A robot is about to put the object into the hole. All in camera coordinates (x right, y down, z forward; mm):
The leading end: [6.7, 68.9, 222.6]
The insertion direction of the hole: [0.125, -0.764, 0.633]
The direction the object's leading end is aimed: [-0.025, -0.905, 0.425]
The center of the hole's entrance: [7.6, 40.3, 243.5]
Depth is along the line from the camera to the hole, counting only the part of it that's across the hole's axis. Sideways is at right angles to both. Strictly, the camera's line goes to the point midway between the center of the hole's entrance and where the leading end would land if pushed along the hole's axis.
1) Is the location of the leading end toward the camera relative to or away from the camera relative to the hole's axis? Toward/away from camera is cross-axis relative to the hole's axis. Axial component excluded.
Away

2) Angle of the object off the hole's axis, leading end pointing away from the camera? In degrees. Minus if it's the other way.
-14

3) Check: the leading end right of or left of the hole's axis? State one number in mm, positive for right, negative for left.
4

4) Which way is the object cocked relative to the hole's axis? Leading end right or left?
Left
